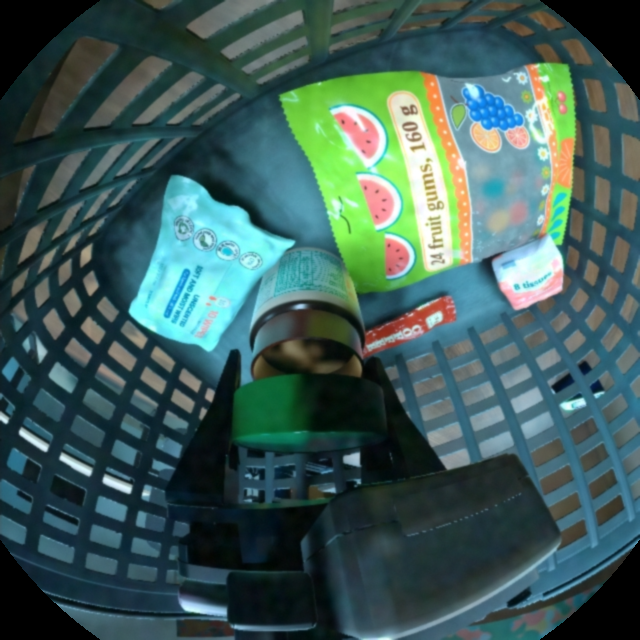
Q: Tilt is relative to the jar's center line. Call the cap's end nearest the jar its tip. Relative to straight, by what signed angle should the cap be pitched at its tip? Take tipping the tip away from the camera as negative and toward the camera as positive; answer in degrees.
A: -13°

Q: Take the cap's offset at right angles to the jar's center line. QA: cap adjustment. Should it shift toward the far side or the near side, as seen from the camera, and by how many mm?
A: Far side, 6.3 mm
